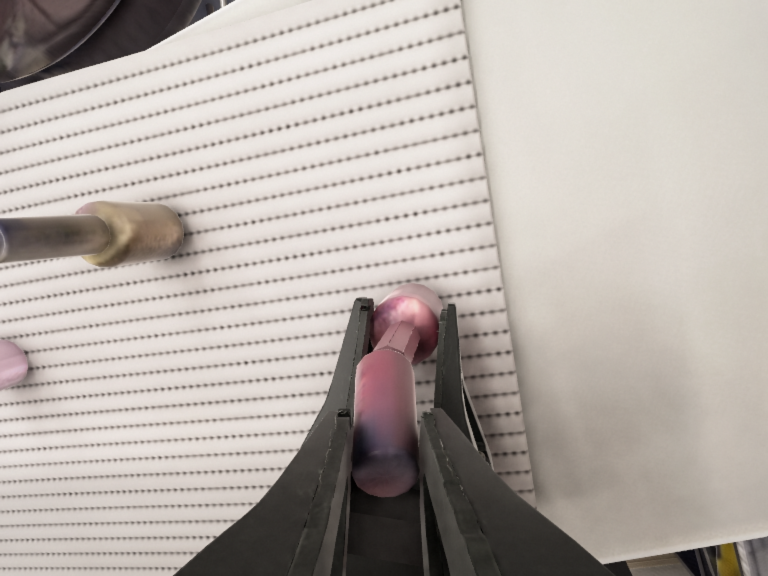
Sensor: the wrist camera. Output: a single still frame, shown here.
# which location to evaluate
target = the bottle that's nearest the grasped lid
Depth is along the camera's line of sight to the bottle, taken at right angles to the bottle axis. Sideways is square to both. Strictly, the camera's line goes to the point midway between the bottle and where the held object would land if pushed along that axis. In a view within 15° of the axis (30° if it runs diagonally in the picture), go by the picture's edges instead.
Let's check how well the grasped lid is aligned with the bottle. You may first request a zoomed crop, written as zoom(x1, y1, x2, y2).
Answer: zoom(280, 310, 480, 510)
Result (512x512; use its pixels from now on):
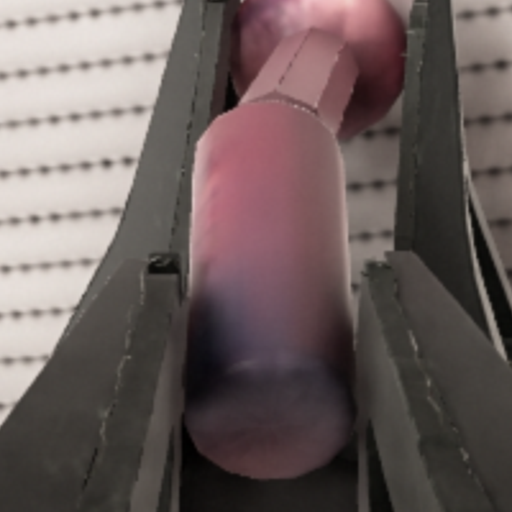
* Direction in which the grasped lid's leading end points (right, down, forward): [0.00, -0.47, 0.88]
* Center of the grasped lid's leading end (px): (268, 158)

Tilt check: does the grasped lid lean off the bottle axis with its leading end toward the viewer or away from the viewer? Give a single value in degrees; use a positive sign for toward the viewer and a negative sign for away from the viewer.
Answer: 13

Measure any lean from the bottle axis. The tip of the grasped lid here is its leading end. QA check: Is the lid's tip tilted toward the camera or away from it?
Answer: The tip is tilted 13° toward the camera.
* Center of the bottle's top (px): (277, 144)
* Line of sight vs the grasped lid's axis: 39°
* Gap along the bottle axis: 0.5 cm
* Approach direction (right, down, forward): [0.18, -0.17, 0.97]

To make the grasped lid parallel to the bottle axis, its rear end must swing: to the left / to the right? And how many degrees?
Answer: 16° left

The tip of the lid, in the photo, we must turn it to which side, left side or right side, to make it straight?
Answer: right
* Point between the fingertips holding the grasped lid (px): (269, 312)
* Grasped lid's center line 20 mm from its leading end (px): (269, 298)

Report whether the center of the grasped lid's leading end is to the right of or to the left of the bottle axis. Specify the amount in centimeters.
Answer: 0.0 cm
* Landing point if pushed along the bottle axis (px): (276, 141)
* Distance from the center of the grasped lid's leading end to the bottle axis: 0.0 cm
